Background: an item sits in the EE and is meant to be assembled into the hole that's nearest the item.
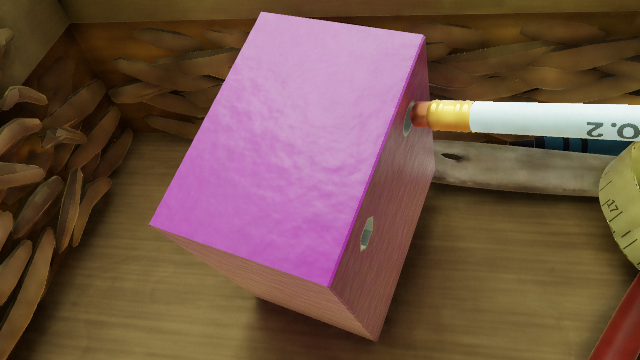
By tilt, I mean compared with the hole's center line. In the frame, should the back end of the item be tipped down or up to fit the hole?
down
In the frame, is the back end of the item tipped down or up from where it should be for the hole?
up
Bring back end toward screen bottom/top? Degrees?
Toward screen bottom, 8°
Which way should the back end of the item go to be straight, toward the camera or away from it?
Away from the camera, by 13°.
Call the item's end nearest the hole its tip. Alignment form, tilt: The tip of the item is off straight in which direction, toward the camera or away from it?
The tip is off straight by 13° away from the camera.
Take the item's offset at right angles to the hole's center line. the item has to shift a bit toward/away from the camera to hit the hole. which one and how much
away, 2.8 mm
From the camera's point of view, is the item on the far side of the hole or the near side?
The near side
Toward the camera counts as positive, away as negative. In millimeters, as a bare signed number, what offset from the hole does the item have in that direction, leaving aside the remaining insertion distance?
2.8
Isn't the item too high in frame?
Yes
